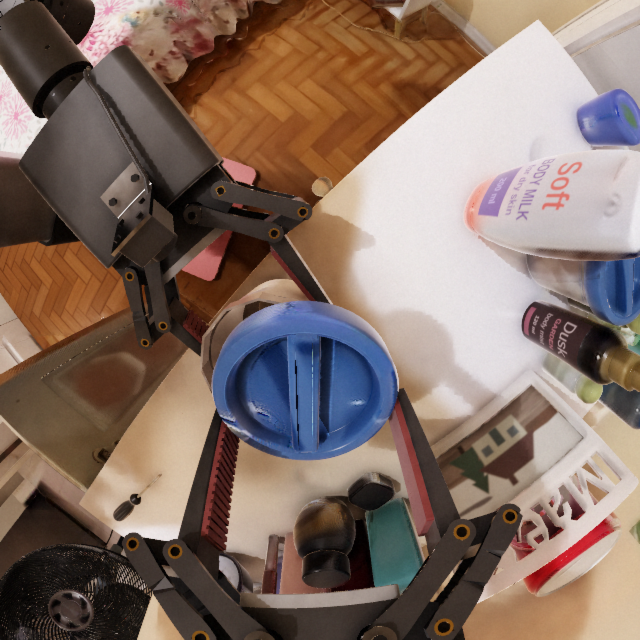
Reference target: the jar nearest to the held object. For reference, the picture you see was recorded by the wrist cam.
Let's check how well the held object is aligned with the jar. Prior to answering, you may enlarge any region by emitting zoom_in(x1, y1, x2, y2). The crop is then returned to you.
zoom_in(120, 250, 500, 630)
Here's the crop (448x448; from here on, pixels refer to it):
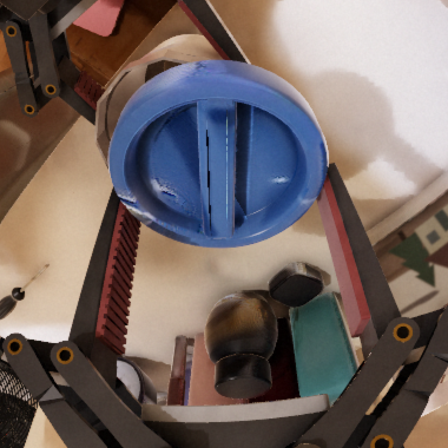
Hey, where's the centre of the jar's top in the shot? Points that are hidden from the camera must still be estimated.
(172, 138)
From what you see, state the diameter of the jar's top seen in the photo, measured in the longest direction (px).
163
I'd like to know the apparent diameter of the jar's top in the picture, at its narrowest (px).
144
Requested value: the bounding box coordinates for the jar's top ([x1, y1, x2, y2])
[94, 57, 254, 205]
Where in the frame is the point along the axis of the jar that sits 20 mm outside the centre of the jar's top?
(165, 159)
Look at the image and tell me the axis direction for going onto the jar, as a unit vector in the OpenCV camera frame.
[-0.02, -0.29, 0.96]
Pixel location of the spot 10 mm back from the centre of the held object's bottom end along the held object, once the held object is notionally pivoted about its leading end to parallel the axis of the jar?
(216, 164)
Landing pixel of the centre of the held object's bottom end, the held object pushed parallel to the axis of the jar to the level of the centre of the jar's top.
(218, 137)
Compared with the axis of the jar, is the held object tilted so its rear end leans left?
No
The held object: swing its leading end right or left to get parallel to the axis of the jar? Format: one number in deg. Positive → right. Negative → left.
3
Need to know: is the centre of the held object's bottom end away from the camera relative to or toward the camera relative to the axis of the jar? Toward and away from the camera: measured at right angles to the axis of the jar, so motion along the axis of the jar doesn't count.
Toward
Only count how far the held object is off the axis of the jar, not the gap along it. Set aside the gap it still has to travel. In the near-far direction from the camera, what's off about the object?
It's too near the camera.
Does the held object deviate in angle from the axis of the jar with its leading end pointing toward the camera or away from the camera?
Toward
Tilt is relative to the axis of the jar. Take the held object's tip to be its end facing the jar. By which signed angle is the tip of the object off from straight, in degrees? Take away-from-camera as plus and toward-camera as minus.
-9°
